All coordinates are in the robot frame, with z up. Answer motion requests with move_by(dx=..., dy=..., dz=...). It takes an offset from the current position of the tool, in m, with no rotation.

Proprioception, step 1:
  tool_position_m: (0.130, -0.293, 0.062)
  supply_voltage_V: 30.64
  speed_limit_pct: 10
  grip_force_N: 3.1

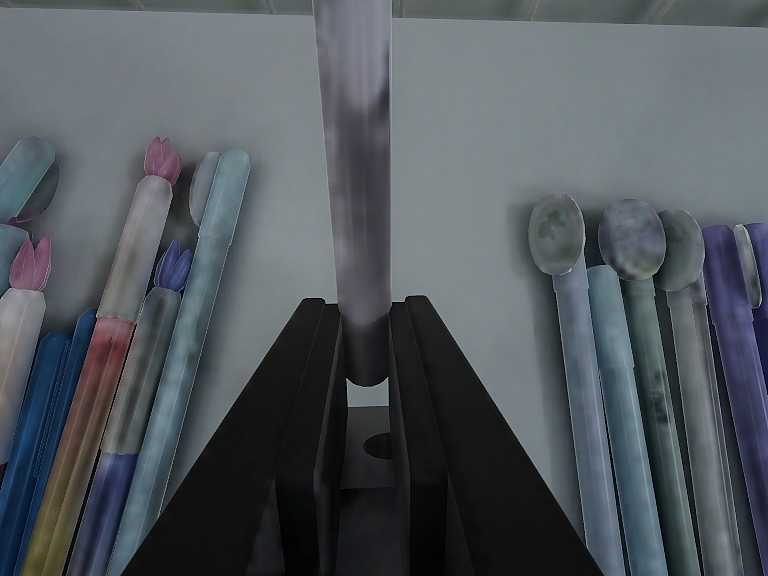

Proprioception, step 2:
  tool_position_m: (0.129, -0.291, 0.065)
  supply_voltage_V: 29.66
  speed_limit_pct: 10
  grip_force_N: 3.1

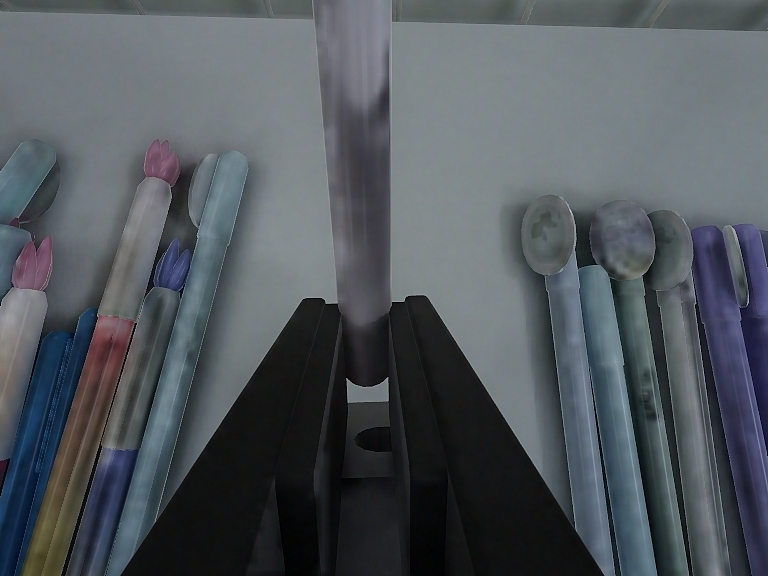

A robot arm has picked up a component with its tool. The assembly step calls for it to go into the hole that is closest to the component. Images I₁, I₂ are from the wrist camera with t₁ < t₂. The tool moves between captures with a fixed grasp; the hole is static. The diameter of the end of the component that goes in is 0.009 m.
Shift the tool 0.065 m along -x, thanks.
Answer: move_by(dx=-0.065, dy=0.000, dz=0.000)
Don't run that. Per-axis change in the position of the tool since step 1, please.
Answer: (-0.001, 0.002, 0.003)
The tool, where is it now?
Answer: (0.129, -0.291, 0.065)
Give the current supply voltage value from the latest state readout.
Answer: 29.66 V
